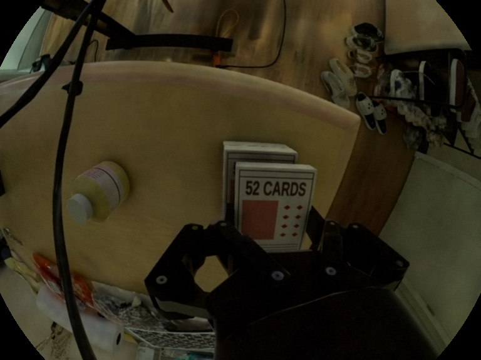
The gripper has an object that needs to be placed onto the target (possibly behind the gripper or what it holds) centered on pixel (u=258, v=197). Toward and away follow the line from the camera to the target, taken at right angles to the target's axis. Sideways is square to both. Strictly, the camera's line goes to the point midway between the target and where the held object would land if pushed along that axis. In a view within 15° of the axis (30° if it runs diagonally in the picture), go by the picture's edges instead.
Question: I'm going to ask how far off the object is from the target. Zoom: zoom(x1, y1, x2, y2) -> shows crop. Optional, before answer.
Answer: zoom(180, 110, 360, 290)
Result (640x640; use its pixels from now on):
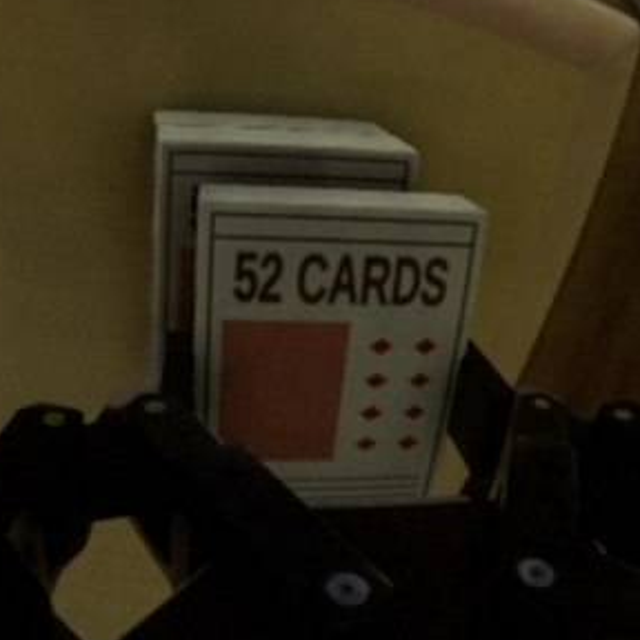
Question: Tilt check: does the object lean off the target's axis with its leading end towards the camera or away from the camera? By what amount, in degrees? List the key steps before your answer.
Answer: If it were straight, the object would be seen about 35° from end-on
It's seen about 28° from end-on
Its tail end leans 35 - 28 = 7° towards the camera, so its leading end points away from the camera
Final answer: 7 degrees away
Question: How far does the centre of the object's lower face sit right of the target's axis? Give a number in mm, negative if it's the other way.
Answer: 5.8
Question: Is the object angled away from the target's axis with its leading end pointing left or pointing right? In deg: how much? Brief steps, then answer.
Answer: Leading end at (319, 358)
10 mm back along its center line: (326, 376)
If it were straight, that would be at (328, 379)
The difference has a component of 1.3 px left
At about 4.03 px/mm, that's 1.3 / 4.03 = 0.3 mm
Its tail end leans asin(0.3 / 10) = 2° that way, so its leading end points right
Final answer: 2 degrees right
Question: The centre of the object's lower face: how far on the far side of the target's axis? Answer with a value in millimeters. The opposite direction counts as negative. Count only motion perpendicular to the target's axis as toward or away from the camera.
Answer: 12.7
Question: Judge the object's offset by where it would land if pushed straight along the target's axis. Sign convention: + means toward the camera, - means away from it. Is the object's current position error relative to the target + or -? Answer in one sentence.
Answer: The error is -.
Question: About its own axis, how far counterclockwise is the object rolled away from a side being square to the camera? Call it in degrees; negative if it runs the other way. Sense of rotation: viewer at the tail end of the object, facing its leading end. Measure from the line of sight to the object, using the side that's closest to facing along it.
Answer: -23
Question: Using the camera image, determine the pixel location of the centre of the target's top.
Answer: (278, 312)
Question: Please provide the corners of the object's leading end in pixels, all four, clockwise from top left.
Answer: (199, 183), (460, 195), (409, 491), (191, 493)
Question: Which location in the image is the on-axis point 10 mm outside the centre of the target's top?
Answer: (284, 330)
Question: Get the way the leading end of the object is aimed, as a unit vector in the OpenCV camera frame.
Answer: [-0.01, -0.29, 0.96]
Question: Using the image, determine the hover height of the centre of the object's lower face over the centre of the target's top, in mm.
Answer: 8.7
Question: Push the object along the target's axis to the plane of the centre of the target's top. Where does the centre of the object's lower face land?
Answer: (312, 341)
